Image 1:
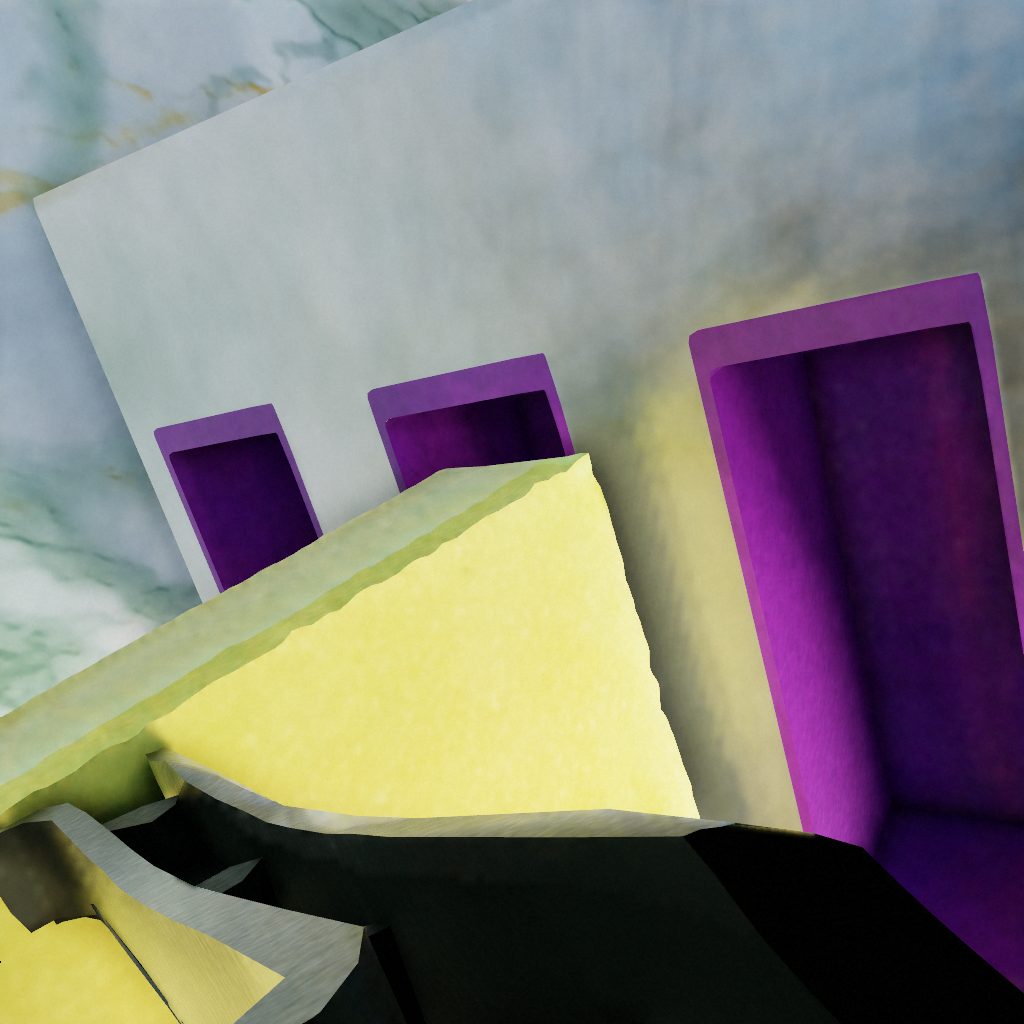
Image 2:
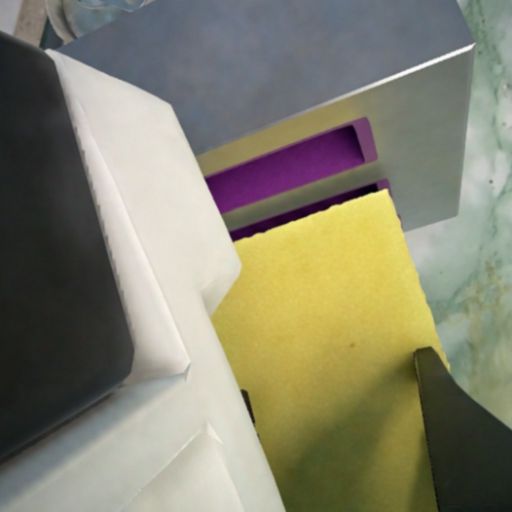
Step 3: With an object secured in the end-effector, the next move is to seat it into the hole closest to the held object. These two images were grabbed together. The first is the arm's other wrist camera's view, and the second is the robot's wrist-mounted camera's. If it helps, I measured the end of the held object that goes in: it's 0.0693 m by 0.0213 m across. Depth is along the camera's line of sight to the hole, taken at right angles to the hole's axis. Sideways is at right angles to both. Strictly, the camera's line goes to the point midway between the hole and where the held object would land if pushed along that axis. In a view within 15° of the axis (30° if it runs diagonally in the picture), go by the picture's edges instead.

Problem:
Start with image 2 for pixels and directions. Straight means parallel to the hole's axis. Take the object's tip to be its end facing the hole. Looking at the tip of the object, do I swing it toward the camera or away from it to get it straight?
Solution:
Away

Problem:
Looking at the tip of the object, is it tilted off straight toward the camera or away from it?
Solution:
Toward

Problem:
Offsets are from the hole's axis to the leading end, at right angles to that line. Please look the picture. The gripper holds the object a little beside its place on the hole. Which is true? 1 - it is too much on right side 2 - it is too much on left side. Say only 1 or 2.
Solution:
1

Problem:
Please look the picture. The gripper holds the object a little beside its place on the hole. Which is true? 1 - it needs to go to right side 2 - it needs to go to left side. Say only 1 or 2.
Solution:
2

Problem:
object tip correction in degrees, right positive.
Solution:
3.5

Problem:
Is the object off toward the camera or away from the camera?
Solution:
toward the camera

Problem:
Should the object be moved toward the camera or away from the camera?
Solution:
away from the camera
